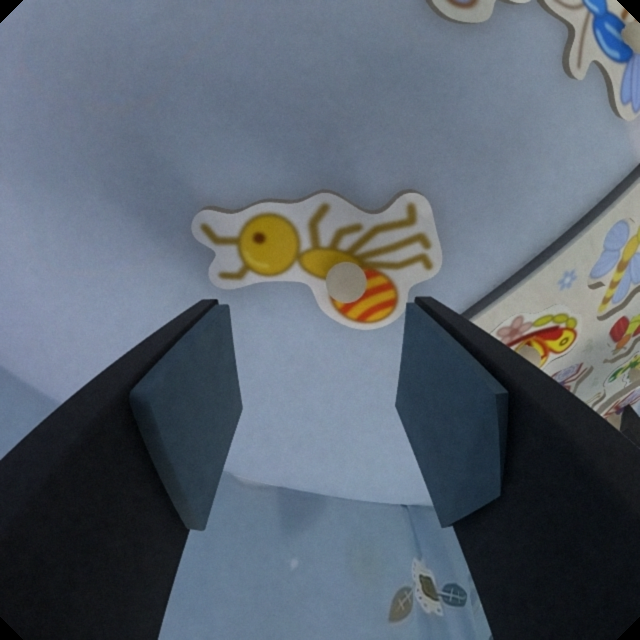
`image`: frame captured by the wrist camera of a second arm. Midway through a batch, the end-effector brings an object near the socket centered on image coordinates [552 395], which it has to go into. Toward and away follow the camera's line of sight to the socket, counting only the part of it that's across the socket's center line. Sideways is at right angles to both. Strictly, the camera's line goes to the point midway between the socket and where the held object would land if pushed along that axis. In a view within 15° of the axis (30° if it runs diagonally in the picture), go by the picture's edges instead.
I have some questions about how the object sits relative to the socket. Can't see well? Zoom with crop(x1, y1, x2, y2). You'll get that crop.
crop(410, 230, 640, 460)
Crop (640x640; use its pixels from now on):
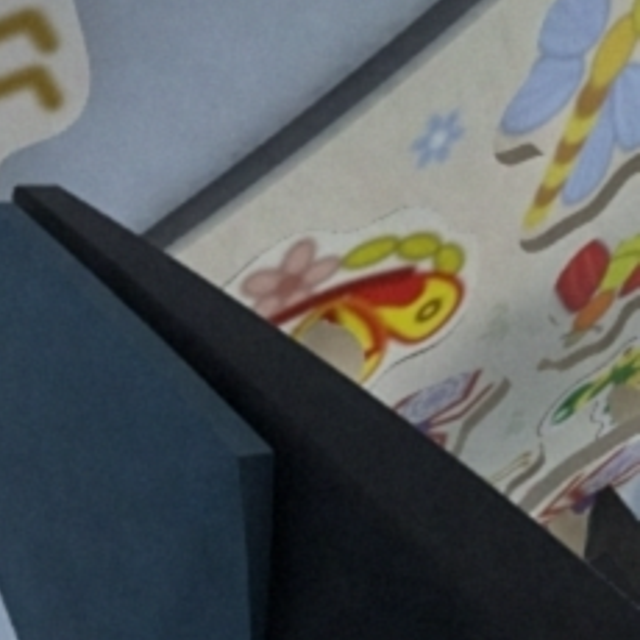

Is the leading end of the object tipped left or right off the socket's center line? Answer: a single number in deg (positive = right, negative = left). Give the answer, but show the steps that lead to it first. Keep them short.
Leading end at (551,509)
10 mm back along its center line: (570,549)
If it were straight, that would be at (570,549)
The difference has a component of 0.5 px left
At about 4.7 px/mm, that's 0.5 / 4.7 = 0.1 mm
Its rear end leans asin(0.1 / 10) = 1° that way, so its leading end points right
Answer: 1

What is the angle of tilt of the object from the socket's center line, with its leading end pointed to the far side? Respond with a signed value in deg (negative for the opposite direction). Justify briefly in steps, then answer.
If it were straight, the object would be seen about 78° from end-on
It's seen about 79° from end-on
Its rear end leans 79 - 78 = 1° to the far side, so its leading end points to the near side
Answer: -1

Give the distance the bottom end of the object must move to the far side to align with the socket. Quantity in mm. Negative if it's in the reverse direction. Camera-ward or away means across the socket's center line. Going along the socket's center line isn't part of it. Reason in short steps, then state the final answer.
Leading end at (551,509), socket at (395,460)
Gap along the axis ≈ 35.3 mm
Pushed straight in, it lands at (480,379)
Its miss has a component of 17.0 px to the near side
Scale that way ≈ 1.43 px/mm
Offset = 17.0 / 1.43 = 11.9 mm
Answer: 11.9

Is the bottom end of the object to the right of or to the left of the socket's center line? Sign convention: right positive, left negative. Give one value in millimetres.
27.7
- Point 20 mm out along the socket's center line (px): (428,530)
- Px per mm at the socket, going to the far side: 1.3
